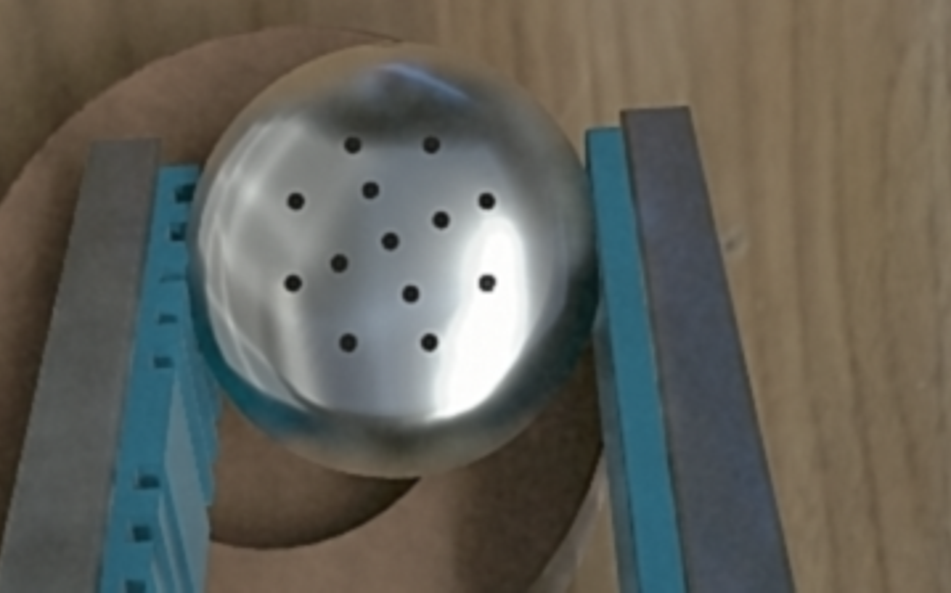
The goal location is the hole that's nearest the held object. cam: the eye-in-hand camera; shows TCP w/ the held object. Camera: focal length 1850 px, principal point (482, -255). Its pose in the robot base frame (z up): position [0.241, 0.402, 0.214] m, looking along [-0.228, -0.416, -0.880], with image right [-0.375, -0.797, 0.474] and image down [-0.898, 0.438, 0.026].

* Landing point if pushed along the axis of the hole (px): (407, 294)
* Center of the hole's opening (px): (280, 338)

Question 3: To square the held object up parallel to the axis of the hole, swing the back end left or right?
Left
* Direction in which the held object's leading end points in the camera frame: [0.00, 0.38, 0.93]

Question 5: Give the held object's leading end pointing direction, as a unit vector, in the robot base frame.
[-0.55, -0.22, -0.81]
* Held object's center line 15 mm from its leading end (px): (393, 250)

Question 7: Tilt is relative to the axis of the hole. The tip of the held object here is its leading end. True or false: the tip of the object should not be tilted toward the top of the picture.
True

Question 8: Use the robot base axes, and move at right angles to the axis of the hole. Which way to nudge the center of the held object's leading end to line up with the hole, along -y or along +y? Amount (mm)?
11 mm +y
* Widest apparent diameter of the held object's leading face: 399 px
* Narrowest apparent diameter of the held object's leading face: 383 px
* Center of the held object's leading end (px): (400, 271)

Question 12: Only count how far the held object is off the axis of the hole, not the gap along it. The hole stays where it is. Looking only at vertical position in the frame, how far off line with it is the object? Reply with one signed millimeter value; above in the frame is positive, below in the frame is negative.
+4 mm

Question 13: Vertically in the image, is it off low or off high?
High
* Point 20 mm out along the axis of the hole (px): (244, 281)
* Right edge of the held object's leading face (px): (592, 270)
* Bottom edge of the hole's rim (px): (268, 550)
